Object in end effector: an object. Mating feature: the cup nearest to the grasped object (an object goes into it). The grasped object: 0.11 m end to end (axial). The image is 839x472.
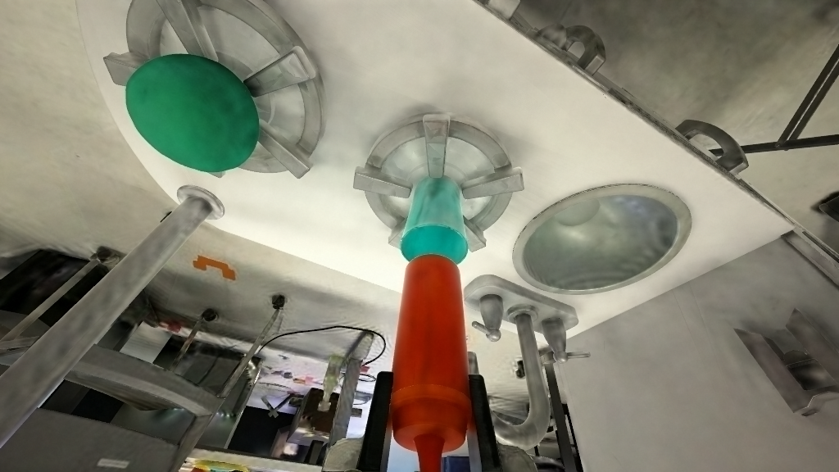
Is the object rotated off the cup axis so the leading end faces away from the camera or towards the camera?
Away
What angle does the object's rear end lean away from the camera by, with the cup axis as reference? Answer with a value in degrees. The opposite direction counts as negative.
-7
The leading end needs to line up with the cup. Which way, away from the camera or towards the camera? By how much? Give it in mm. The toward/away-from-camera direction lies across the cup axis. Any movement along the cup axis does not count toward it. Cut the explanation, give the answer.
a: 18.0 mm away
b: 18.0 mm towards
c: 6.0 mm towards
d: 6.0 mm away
d
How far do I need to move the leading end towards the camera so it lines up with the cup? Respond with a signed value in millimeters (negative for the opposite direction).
-6.0
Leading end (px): [432, 273]
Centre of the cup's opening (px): [433, 249]
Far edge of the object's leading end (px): [431, 291]
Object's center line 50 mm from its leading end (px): [428, 344]
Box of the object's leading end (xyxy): [405, 252, 459, 291]
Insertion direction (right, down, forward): [0.08, -0.71, 0.70]
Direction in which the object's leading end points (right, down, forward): [0.08, -0.61, 0.79]
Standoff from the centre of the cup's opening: 26.2 mm
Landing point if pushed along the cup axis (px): [434, 243]
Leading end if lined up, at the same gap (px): [432, 279]
